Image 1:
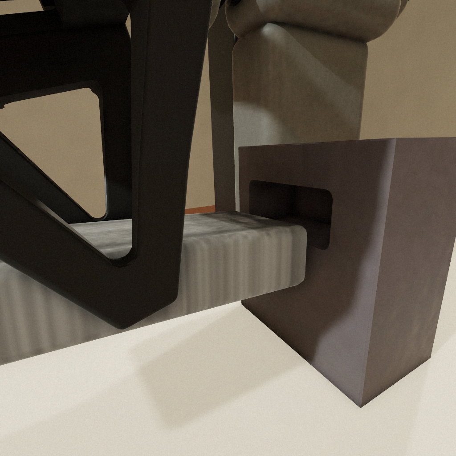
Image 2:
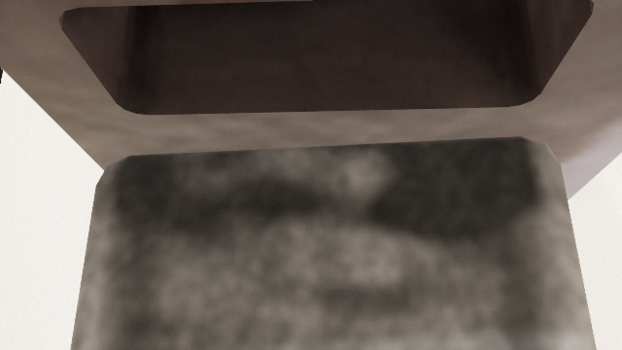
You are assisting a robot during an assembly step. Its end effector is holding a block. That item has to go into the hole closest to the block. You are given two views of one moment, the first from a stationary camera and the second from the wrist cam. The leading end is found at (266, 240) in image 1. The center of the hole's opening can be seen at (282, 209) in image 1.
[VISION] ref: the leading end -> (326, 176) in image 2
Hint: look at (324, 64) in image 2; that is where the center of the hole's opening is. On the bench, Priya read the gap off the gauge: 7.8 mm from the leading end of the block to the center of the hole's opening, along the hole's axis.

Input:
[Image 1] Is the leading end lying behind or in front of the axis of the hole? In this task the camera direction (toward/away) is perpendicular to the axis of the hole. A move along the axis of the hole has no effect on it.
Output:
behind
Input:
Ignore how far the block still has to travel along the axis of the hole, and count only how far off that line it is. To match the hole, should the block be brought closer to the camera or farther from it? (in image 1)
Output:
Closer
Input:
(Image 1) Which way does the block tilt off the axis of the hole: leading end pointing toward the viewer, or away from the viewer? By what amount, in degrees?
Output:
1 degree away
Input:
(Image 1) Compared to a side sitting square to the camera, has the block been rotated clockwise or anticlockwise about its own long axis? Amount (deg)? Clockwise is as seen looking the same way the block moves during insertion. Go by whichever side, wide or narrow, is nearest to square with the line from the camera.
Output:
17 degrees clockwise
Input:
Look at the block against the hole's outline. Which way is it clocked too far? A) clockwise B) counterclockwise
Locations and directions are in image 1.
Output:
B
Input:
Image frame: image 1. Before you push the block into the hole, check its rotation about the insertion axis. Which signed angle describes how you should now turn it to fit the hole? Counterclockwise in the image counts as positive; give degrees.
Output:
-3°
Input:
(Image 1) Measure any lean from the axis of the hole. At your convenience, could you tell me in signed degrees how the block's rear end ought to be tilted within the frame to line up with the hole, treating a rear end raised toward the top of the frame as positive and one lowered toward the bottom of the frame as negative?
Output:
-3°
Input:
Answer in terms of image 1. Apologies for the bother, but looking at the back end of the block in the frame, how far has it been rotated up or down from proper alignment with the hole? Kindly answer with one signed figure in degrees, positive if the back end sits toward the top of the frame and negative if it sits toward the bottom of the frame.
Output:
+3°
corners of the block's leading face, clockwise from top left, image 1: (236, 210), (310, 226), (307, 283), (236, 250)
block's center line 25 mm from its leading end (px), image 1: (209, 249)
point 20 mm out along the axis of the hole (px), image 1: (239, 217)
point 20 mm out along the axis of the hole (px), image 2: (326, 258)
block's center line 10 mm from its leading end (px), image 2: (327, 261)
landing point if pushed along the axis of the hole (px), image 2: (325, 115)
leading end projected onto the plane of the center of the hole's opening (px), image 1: (281, 237)
